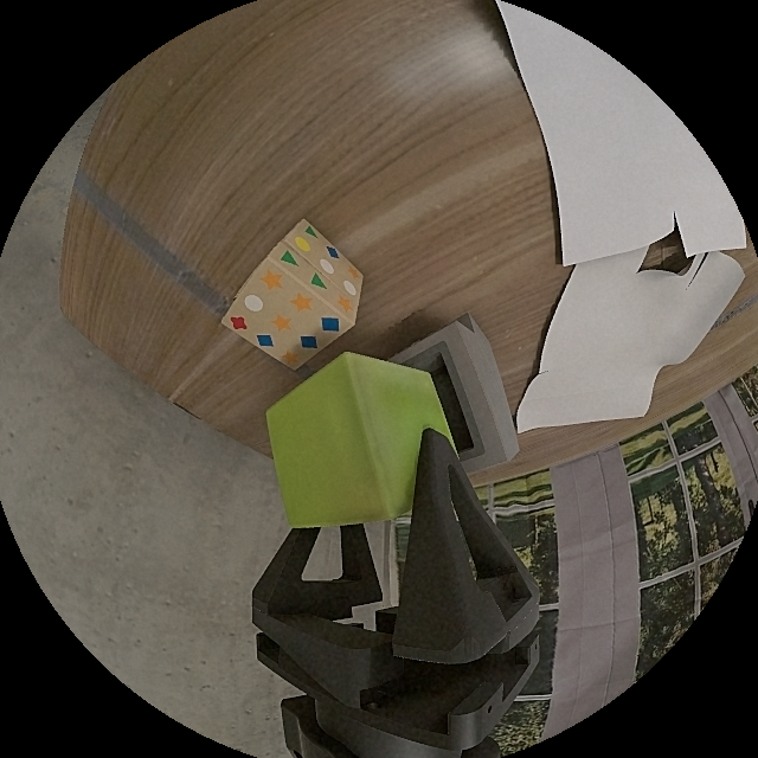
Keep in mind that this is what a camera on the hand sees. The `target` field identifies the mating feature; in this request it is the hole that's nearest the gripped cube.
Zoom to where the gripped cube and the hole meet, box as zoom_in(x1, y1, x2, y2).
zoom_in(280, 280, 540, 540)
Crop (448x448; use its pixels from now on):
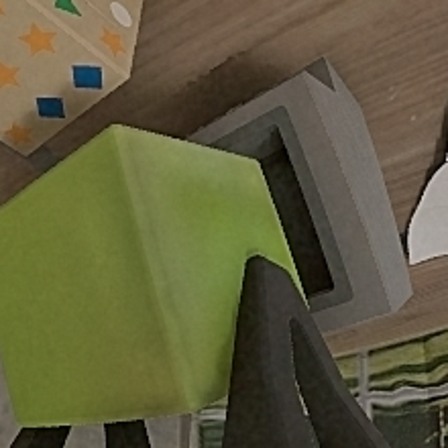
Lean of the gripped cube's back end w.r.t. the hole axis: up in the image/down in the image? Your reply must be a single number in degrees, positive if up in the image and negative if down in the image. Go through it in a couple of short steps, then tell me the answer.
Leading end at (208, 280)
50 mm back along its center line: (78, 297)
If it were straight, that would be at (80, 304)
The difference has a component of 7.2 px up in the image
At about 4.58 px/mm, that's 7.2 / 4.58 = 1.6 mm
Its back end leans asin(1.6 / 50) = 2° that way, so its leading end points down in the image
So: 2
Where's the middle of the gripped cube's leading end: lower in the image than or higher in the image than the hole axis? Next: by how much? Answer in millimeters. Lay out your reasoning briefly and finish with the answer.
Leading end at (208, 280), hole at (230, 235)
Gap along the axis ≈ 22.5 mm
Pushed straight in, it lands at (245, 272)
Its miss has a component of 39.0 px down in the image
Scale that way ≈ 2.93 px/mm
Offset = 39.0 / 2.93 = 13.3 mm
So: 13.3 mm lower
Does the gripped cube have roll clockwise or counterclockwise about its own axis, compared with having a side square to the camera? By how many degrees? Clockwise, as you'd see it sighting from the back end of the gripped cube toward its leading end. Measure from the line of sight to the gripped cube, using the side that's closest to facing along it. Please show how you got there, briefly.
Across its leading end, its midline runs from (183, 197) to (234, 366)
Square to the camera, that would run from (195, 193) to (221, 368)
So it's rolled about 10° counterclockwise
So: 10 degrees counterclockwise
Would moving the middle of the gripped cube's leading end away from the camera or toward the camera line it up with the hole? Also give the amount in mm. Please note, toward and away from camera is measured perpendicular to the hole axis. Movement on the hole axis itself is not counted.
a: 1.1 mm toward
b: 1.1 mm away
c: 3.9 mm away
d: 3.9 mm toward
c
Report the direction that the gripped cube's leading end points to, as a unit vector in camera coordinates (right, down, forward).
[0.62, 0.10, 0.78]
